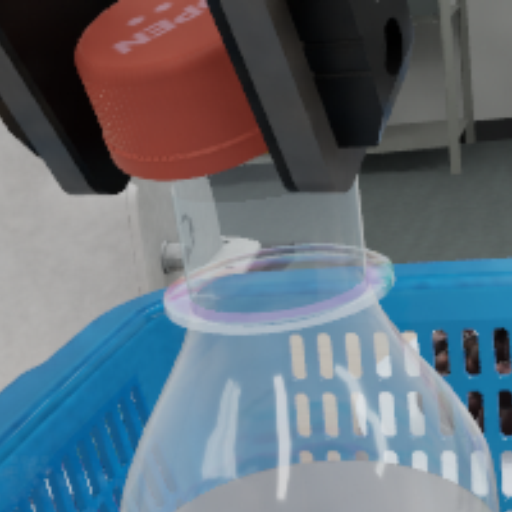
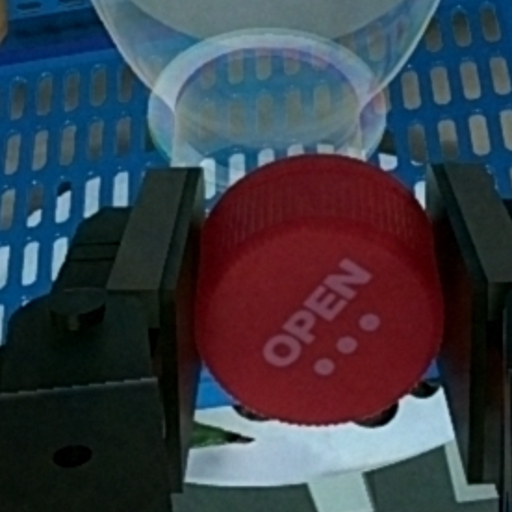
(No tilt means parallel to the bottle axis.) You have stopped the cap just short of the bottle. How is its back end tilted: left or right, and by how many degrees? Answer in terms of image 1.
Left, 9°
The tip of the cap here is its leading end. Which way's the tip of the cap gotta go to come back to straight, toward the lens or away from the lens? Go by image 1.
Toward
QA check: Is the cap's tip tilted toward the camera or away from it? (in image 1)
The tip is tilted 18° away from the camera.
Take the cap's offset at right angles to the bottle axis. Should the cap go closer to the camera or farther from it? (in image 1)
Closer
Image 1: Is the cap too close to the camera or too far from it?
Too far
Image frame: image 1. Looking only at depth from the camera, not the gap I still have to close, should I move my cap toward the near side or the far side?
Toward the near side.
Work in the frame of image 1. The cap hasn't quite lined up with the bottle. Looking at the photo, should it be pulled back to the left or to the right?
It should be pulled back to the right.
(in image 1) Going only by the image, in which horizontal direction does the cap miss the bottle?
Leftward
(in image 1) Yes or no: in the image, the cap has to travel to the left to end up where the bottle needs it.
No
